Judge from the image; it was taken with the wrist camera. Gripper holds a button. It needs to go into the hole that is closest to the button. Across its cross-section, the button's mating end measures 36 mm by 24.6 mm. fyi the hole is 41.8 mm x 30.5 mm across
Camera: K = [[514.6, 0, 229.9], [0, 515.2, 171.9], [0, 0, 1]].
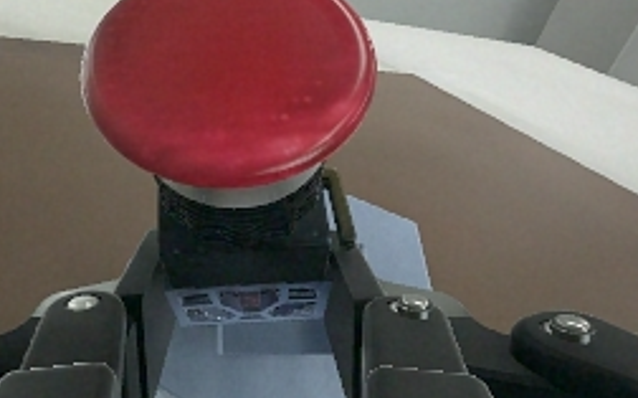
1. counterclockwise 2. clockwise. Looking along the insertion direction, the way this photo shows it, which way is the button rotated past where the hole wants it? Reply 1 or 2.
1

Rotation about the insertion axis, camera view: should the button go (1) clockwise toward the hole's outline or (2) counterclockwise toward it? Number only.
1

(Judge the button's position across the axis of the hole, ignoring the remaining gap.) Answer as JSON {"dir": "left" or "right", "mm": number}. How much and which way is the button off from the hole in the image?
{"dir": "left", "mm": 11.1}
